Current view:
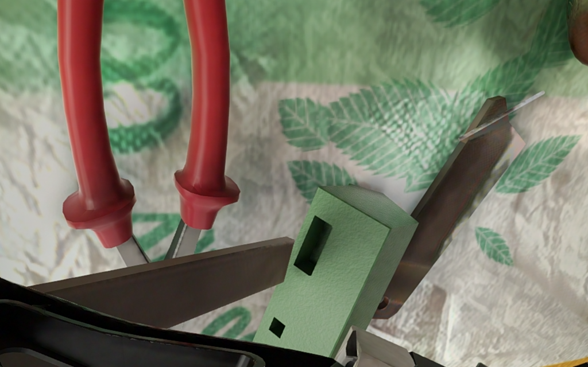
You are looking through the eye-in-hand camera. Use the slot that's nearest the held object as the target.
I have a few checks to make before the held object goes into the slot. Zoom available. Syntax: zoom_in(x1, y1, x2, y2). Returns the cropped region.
zoom_in(190, 117, 440, 367)
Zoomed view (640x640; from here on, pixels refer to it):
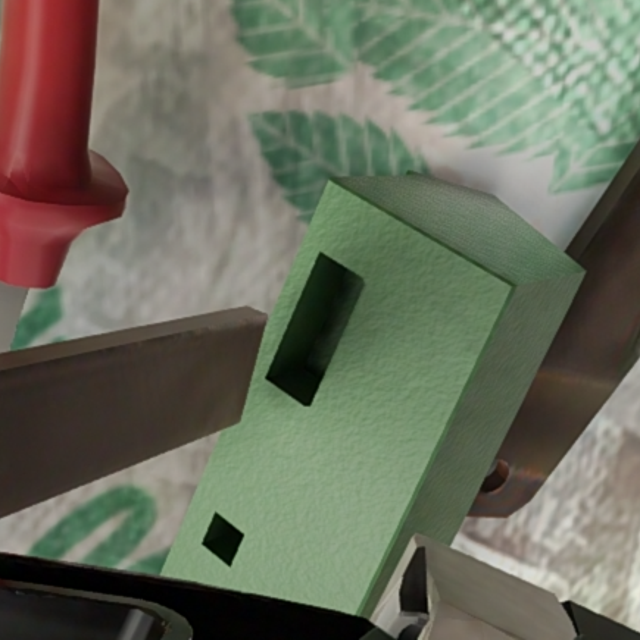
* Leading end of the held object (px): [244, 365]
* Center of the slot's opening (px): [314, 330]
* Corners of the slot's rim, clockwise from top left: [319, 250], [366, 280], [309, 409], [264, 378]
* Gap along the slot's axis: 11.7 mm
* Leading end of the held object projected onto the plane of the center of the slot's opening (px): [280, 356]
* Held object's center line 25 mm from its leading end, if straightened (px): [155, 385]
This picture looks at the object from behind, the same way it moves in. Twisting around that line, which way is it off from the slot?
Counterclockwise.
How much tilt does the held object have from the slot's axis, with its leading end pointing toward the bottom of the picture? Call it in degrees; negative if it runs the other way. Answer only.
-2
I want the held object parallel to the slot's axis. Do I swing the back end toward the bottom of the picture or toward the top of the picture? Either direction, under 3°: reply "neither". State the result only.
neither
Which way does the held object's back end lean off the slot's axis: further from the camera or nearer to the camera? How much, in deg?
6° nearer
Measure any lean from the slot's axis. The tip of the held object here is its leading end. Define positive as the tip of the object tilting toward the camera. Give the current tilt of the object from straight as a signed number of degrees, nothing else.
-6
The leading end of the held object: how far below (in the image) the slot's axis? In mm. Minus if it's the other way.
3.3
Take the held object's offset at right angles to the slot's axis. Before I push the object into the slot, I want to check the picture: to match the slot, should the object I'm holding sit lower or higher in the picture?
higher
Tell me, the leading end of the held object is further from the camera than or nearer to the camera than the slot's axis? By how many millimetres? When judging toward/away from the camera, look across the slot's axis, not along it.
8.3 mm further
